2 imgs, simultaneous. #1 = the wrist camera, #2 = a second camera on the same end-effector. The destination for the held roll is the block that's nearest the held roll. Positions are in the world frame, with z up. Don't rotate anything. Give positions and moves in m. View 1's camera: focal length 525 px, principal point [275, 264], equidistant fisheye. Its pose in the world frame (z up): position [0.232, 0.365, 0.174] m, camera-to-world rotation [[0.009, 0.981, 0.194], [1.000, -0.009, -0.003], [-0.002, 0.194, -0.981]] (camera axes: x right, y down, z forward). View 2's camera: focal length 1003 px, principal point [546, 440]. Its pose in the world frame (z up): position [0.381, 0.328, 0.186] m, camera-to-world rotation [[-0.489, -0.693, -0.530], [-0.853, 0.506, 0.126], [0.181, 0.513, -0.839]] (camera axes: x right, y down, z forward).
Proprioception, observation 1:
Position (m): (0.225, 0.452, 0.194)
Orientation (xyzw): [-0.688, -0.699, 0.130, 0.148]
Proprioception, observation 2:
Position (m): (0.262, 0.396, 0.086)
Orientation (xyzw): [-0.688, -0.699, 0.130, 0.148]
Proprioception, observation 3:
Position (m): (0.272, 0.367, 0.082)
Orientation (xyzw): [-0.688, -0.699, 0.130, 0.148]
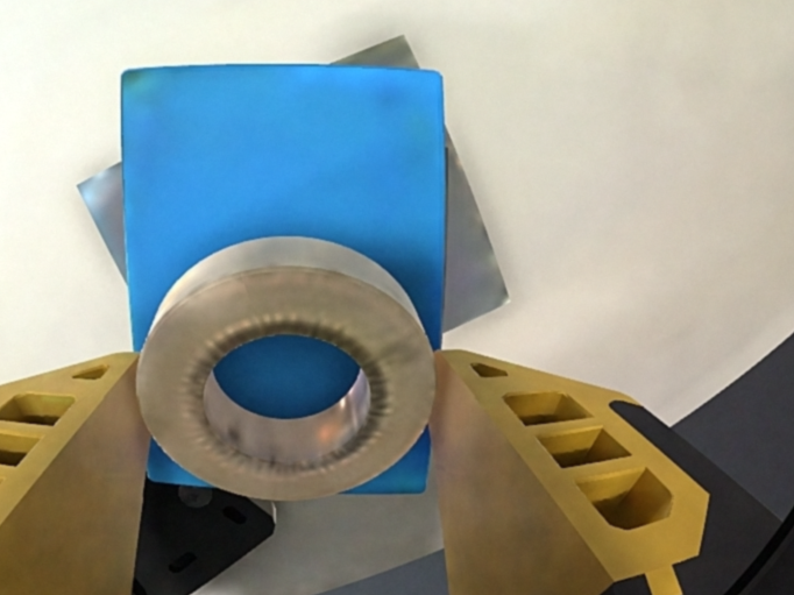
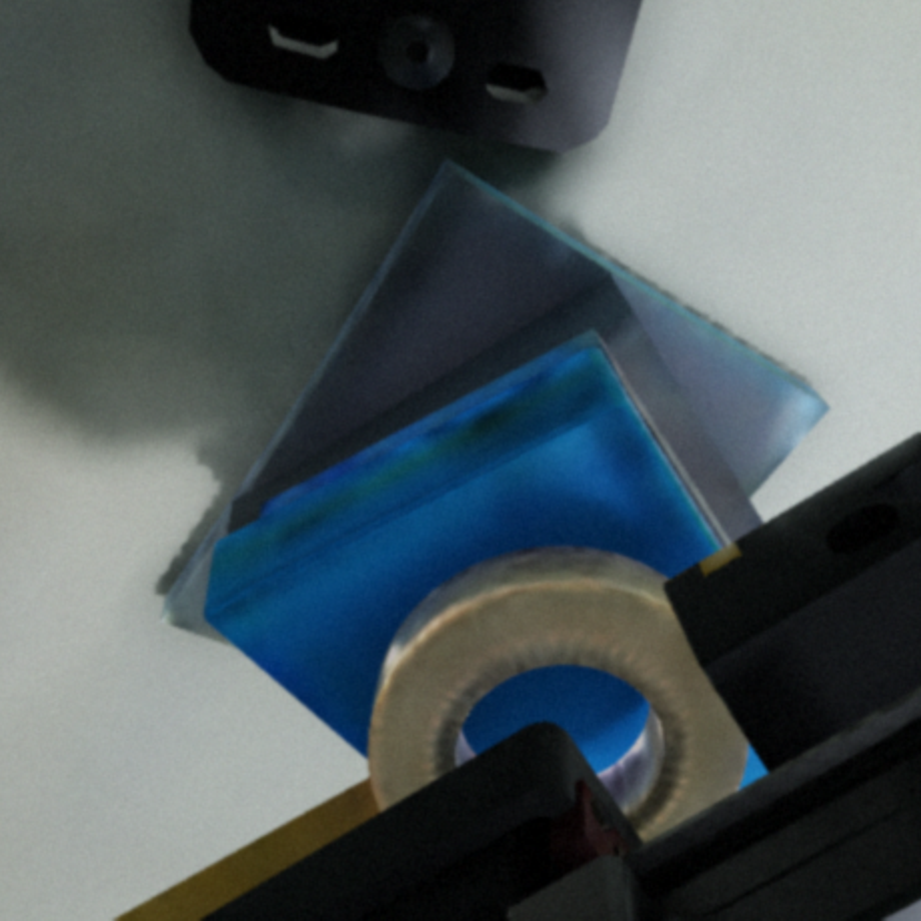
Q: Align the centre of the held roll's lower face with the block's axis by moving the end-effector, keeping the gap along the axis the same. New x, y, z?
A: (0.263, 0.368, 0.082)
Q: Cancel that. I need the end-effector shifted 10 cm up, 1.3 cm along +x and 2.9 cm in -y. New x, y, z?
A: (0.285, 0.338, 0.182)
